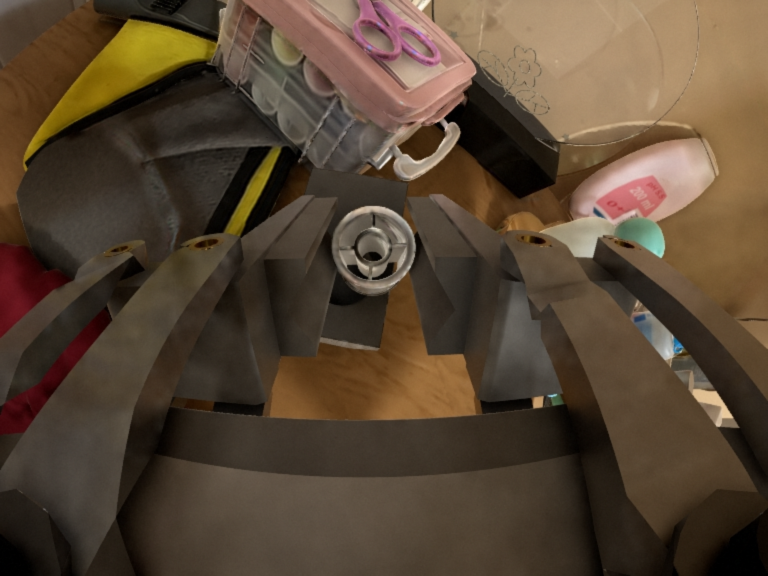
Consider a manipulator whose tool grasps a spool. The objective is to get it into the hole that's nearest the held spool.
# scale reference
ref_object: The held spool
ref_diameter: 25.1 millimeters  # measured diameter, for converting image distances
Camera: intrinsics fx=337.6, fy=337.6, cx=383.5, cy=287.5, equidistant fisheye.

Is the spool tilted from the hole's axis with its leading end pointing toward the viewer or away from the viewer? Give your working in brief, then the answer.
Leading end at [372, 263]
30 mm back along its center line: [373, 248]
If it were straight, that would be at [374, 234]
The difference has a component of 13.9 px toward the viewer
At about 3.17 px/mm, that's 13.9 / 3.17 = 4.4 mm
Its tail end leans asin(4.4 / 30) = 8° that way, so its leading end points away from the viewer
Final answer: Away
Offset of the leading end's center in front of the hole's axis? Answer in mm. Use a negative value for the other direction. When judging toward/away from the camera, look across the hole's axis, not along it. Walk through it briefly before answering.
Leading end at [372, 263], hole at [343, 273]
Gap along the axis ≈ 4.7 mm
Pushed straight in, it lands at [371, 266]
Its miss has a component of 4.4 px away from the viewer
Scale that way ≈ 2.44 px/mm
Offset = 4.4 / 2.44 = 1.8 mm
Final answer: -1.8
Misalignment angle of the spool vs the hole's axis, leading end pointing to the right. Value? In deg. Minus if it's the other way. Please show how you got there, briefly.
Leading end at [372, 263]
30 mm back along its center line: [373, 248]
If it were straight, that would be at [374, 234]
The difference has a component of 2.5 px to the left
At about 3.38 px/mm, that's 2.5 / 3.38 = 0.7 mm
Its tail end leans asin(0.7 / 30) = 1° that way, so its leading end points to the right
Final answer: 1
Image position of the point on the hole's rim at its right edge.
[375, 270]
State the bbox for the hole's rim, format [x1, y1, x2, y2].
[310, 242, 375, 305]
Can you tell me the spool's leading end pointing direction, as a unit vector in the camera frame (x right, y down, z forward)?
[-0.04, 0.07, 1.00]
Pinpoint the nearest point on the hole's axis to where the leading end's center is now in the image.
[342, 270]
